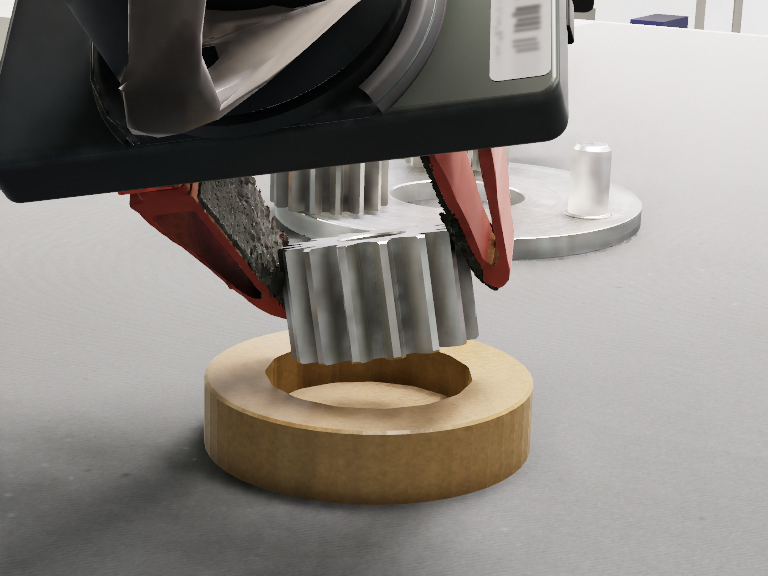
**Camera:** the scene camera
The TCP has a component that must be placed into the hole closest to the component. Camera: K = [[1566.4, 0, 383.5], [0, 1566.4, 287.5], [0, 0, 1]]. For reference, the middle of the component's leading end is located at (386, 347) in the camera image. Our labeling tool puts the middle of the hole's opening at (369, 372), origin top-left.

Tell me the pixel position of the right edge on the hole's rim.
(472, 375)
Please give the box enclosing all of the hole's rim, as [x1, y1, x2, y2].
[265, 341, 472, 408]
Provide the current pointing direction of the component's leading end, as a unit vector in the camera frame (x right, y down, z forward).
[0.13, 0.99, 0.10]
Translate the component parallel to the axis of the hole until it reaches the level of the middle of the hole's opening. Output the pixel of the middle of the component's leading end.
(384, 384)
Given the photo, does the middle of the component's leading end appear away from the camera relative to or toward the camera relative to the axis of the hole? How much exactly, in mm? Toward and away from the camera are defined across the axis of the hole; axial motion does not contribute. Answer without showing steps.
8.0 mm toward
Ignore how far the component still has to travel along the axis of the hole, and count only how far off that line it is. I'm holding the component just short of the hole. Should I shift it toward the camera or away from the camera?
I should shift it away from the camera.
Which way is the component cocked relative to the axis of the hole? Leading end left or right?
Right
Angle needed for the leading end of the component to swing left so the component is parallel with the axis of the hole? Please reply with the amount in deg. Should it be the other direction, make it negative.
9
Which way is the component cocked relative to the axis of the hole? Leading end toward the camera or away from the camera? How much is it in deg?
10° toward
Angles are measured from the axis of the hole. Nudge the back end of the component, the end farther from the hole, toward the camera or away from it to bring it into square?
Toward the camera
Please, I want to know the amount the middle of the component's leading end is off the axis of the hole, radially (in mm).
8.9
